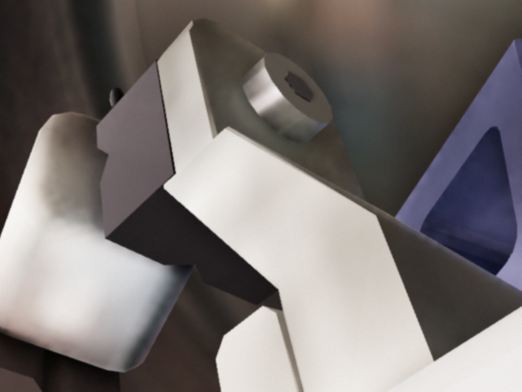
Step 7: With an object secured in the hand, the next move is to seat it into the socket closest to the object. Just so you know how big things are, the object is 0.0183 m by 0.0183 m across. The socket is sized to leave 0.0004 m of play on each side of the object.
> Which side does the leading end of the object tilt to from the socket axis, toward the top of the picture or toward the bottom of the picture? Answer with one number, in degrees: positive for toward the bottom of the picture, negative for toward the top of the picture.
0
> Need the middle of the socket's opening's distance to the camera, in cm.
10.2 cm
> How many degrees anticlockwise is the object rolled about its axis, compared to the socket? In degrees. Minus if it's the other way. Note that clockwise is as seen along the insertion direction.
7
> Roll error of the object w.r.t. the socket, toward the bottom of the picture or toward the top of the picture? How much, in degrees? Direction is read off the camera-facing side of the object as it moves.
up, 7°
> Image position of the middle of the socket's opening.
(461, 236)
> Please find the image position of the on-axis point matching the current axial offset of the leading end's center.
(214, 151)
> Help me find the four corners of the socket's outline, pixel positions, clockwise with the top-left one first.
(496, 116), (520, 245), (424, 361), (416, 230)
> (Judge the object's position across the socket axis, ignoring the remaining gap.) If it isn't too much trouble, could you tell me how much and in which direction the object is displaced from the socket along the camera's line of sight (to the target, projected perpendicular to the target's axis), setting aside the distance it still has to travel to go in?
1.1 mm toward the camera
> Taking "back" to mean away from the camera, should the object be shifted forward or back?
back
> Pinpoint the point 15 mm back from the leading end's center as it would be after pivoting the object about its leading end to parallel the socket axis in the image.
(40, 220)
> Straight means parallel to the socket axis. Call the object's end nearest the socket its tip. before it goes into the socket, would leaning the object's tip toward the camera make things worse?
no
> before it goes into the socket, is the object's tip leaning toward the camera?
no
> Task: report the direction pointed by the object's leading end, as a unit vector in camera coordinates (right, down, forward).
[0.94, 0.34, 0.05]
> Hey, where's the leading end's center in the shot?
(176, 268)
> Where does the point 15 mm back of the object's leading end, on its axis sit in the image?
(40, 219)
